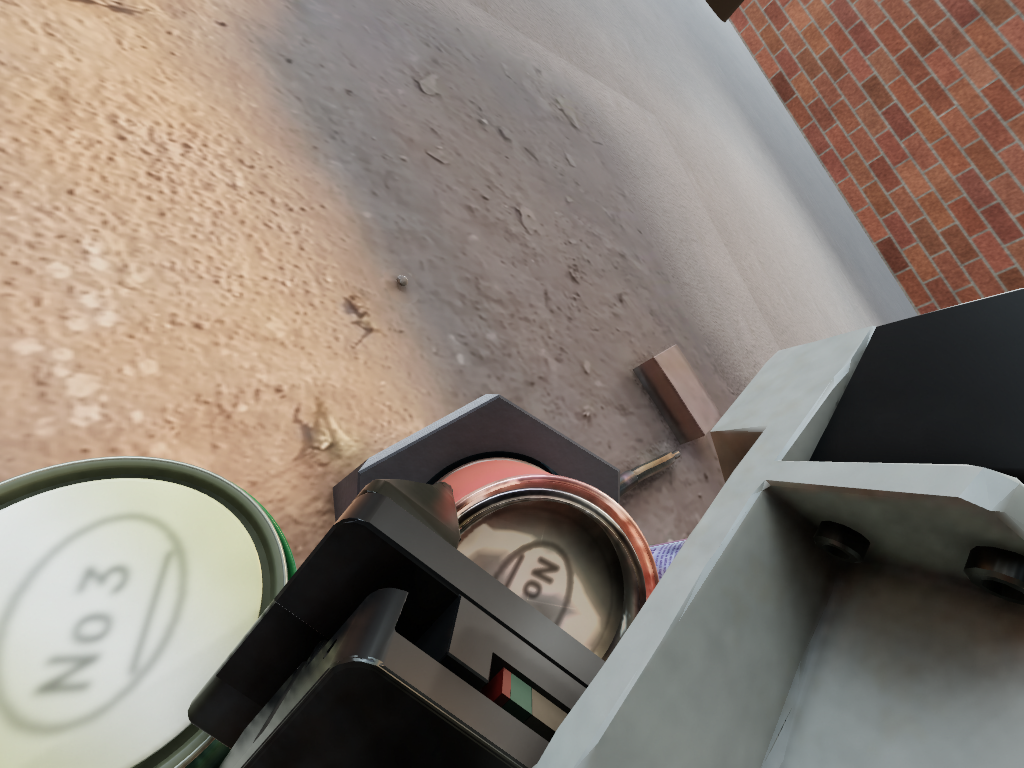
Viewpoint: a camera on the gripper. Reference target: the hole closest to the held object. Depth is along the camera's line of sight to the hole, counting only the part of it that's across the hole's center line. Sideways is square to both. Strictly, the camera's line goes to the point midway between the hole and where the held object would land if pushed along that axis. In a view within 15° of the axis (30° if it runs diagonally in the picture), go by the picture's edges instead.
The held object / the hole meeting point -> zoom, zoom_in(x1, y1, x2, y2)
zoom_in(240, 350, 580, 690)
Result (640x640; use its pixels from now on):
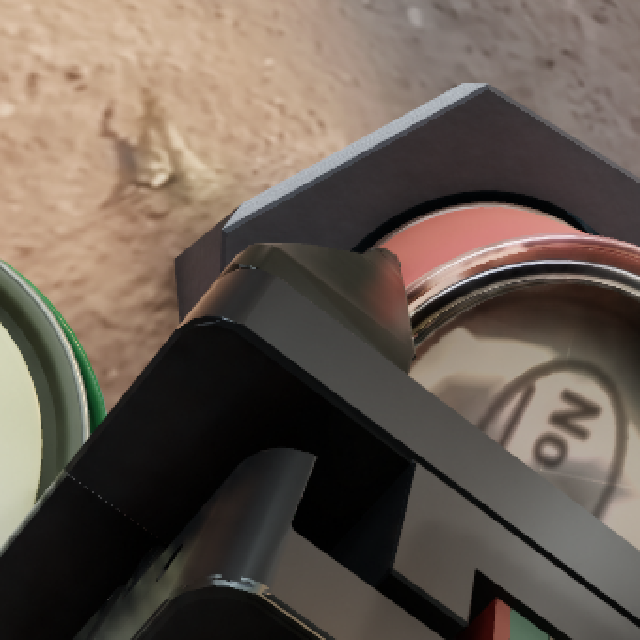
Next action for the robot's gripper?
Tilt the held object's tail end 3° to the far side, pivoting on its leading end. Then push it straight in.
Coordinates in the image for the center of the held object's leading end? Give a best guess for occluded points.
[481, 378]
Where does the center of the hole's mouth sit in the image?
[480, 373]
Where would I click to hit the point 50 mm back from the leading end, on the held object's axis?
[528, 464]
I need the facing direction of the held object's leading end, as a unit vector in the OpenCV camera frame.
[-0.19, 0.08, 0.98]
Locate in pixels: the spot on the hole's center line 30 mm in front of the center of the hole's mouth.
[505, 426]
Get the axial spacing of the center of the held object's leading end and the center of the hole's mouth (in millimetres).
4.3 mm
